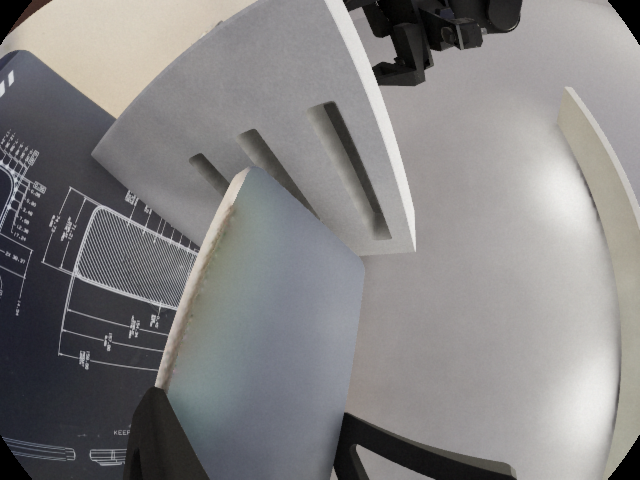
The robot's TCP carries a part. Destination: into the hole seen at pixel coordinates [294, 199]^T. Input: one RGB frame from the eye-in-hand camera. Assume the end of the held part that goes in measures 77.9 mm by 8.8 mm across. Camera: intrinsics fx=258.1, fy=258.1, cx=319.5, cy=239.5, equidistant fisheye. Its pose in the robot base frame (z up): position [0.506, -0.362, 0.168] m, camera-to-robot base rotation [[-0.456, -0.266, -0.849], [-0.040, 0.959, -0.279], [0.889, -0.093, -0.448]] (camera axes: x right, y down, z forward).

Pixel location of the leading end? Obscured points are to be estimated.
[313, 222]
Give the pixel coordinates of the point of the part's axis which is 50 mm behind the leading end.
[285, 342]
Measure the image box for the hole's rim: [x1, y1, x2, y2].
[232, 127, 338, 245]
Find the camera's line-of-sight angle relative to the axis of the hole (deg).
52°
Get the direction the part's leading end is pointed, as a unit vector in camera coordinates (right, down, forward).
[0.18, -0.84, 0.51]
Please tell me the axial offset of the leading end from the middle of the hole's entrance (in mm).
12.3 mm
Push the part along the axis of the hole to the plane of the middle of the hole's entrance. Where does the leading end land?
[318, 200]
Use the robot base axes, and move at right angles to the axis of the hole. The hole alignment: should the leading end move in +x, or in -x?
+x
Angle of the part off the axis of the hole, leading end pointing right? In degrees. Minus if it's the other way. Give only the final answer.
1
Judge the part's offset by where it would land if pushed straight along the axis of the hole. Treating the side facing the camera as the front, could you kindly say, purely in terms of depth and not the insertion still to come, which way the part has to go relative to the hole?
Toward the back
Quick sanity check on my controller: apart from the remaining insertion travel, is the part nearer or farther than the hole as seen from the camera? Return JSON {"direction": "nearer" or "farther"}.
{"direction": "nearer"}
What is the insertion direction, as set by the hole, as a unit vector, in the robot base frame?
[-0.28, -0.96, 0.00]
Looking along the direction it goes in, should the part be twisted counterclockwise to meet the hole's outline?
No.
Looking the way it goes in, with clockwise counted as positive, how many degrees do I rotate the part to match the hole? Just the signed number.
+12
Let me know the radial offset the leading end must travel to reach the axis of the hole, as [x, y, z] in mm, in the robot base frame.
[3.2, -1.0, -10.7]
